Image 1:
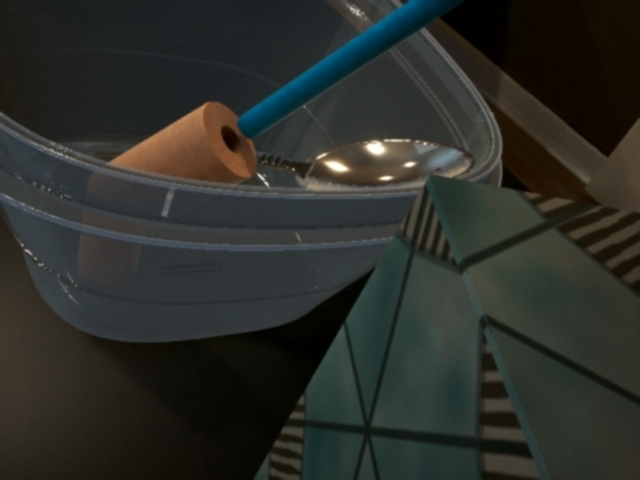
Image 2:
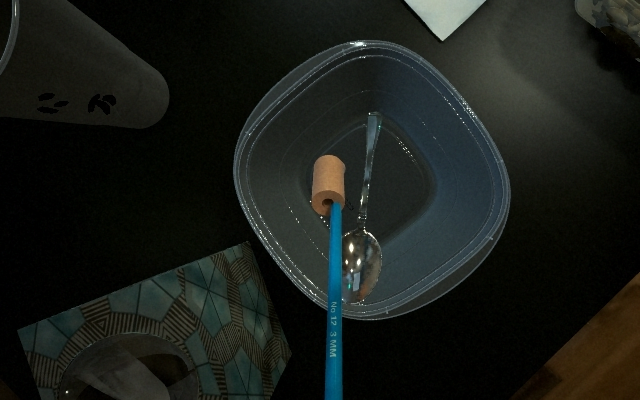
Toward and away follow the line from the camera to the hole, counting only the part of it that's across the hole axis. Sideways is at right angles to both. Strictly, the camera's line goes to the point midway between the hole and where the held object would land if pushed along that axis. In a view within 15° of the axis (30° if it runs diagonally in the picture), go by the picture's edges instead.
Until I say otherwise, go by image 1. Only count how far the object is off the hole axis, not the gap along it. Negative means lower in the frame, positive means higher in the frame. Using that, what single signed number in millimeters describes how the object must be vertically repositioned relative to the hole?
-1 mm

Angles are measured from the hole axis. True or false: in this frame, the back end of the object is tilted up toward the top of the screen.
True

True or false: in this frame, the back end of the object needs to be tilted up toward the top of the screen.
False

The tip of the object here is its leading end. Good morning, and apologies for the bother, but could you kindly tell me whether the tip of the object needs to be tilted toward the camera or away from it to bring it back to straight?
Toward

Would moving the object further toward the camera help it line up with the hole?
Yes
